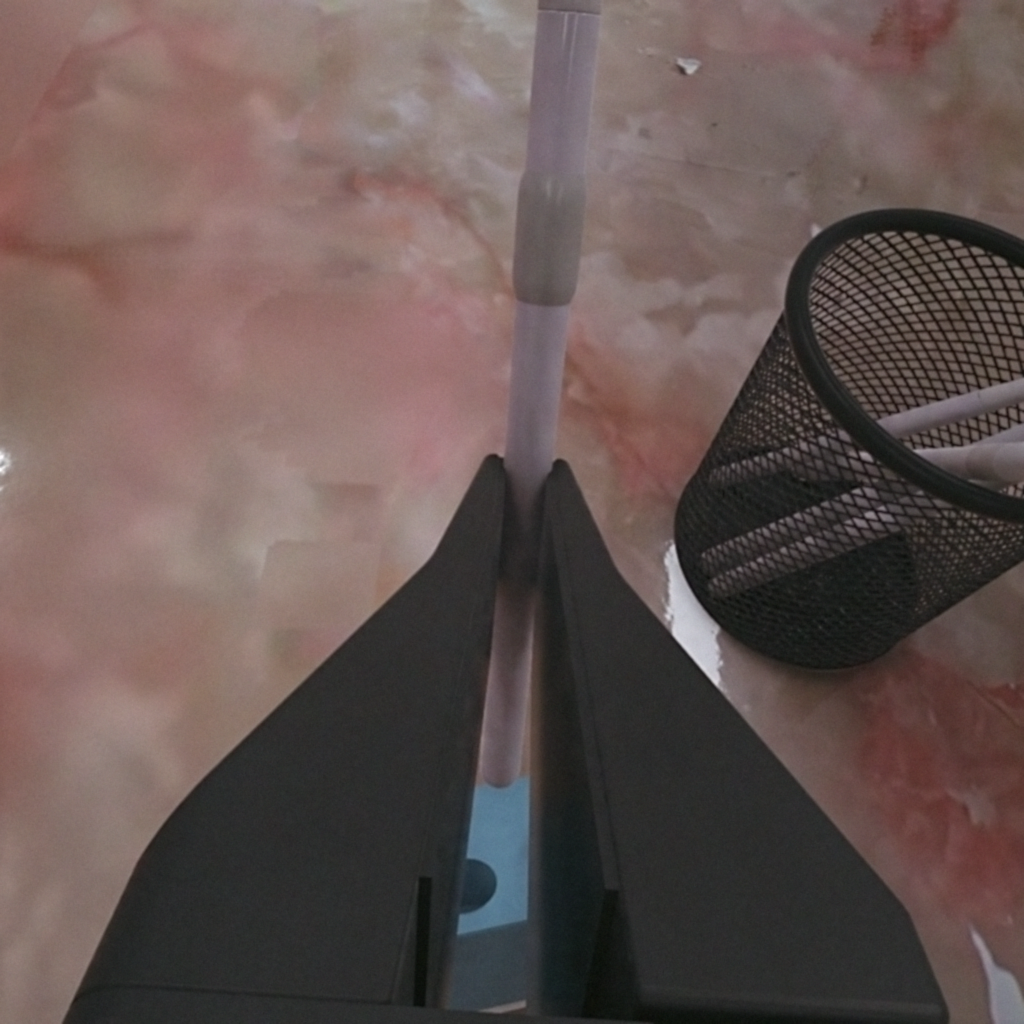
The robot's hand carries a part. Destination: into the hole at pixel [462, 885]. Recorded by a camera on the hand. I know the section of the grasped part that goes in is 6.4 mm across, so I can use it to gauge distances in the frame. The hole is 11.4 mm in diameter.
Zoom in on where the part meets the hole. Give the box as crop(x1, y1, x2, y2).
crop(230, 634, 620, 1024)
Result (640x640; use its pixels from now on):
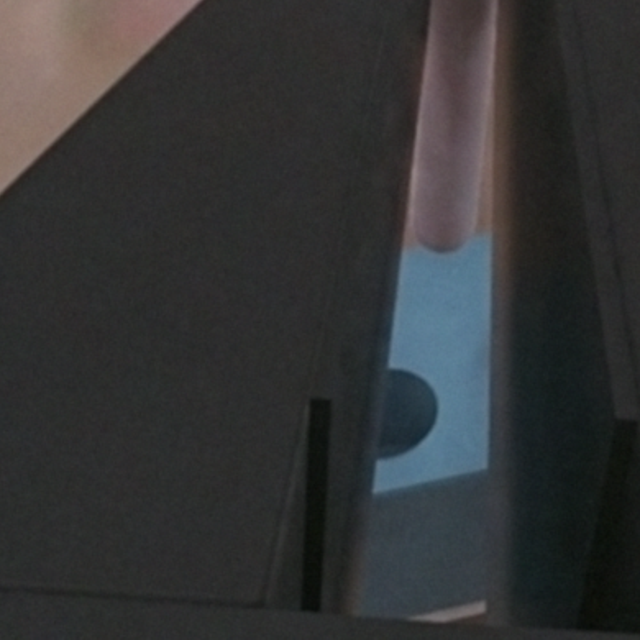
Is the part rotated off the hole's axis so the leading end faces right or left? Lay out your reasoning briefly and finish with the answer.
Leading end at [440, 245]
20 mm back along its center line: [455, 80]
If it were straight, that would be at [419, 79]
The difference has a component of 35.9 px right
At about 10.78 px/mm, that's 35.9 / 10.78 = 3.3 mm
Its tail end leans asin(3.3 / 20) = 9° that way, so its leading end points left
So: left
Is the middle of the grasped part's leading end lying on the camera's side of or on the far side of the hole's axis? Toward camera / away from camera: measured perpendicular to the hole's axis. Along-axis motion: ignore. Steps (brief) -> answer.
Leading end at [440, 245], hole at [382, 412]
Gap along the axis ≈ 17.5 mm
Pushed straight in, it lands at [457, 374]
Its miss has a component of 23.8 px away from the camera
Scale that way ≈ 7.64 px/mm
Offset = 23.8 / 7.64 = 3.1 mm
So: far side
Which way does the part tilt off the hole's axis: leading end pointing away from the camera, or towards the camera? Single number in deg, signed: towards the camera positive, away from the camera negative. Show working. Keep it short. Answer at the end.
If it were straight, the part would be seen about 48° from end-on
It's seen about 47° from end-on
Its tail end leans 48 - 47 = 1° towards the camera, so its leading end points away from the camera
So: -1
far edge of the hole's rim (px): [377, 369]
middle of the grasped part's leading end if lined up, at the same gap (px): [361, 281]
